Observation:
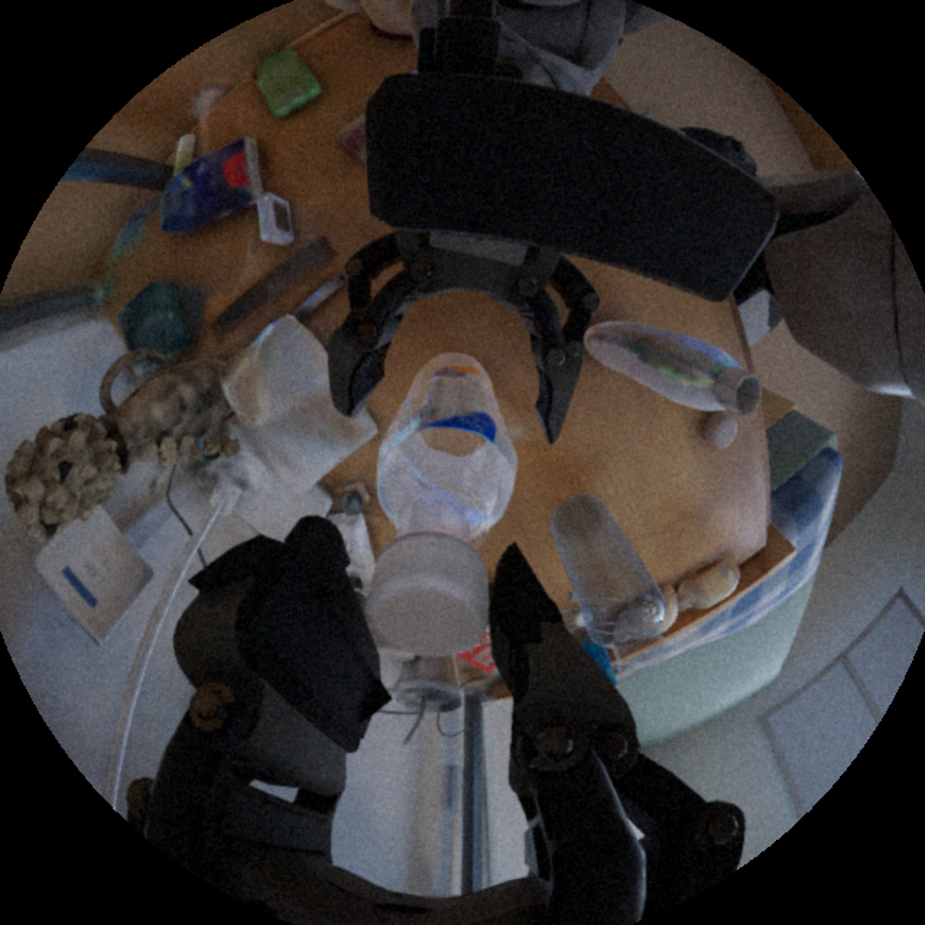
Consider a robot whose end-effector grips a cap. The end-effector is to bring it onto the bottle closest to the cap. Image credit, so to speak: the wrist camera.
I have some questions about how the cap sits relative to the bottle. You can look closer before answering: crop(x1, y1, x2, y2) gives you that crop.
crop(310, 430, 550, 670)
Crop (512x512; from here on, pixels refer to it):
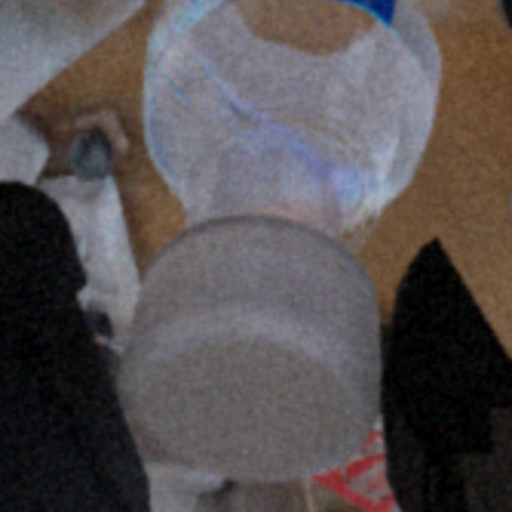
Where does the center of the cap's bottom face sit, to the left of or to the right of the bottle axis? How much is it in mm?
Right, 0.1 mm
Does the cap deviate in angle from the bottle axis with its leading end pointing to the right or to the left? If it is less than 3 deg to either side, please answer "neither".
neither
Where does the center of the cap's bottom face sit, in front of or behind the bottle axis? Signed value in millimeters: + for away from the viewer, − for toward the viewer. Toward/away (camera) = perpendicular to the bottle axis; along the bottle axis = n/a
-6.1
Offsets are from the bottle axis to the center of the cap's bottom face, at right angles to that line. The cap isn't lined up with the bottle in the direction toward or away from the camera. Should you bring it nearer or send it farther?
Farther
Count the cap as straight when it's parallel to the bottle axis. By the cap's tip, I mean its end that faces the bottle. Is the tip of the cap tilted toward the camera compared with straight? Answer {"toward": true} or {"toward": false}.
{"toward": false}
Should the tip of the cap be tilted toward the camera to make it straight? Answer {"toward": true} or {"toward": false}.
{"toward": true}
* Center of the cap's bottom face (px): [258, 309]
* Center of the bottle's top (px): [262, 262]
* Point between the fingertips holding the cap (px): [259, 310]
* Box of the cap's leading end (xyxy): [142, 211, 377, 388]
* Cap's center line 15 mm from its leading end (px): [248, 398]
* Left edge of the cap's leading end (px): [141, 294]
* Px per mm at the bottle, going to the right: 6.8
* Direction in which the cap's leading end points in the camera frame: [0.00, -0.38, 0.92]
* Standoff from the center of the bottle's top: 15.6 mm
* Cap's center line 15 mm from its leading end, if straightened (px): [250, 404]
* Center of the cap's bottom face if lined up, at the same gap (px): [254, 341]
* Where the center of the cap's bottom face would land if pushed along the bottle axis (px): [266, 231]
